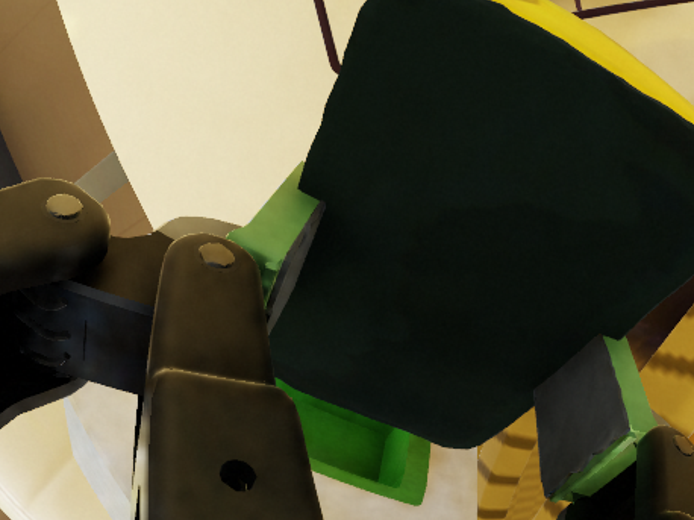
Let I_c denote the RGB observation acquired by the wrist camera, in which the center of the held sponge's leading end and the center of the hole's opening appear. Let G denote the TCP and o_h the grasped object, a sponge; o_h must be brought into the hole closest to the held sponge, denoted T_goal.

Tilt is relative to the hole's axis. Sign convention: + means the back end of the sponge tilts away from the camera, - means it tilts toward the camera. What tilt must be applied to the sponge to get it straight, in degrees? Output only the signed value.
+11.7
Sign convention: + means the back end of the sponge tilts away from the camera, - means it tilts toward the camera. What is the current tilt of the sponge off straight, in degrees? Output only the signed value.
-11.7
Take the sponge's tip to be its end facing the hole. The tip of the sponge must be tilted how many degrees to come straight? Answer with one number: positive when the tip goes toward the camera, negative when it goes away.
+11.7°
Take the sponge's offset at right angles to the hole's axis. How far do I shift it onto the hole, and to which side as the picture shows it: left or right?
12.5 mm to the left
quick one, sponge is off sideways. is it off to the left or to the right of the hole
to the right
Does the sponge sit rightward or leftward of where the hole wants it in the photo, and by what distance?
Rightward, 12.5 mm
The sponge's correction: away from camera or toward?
Toward the camera.
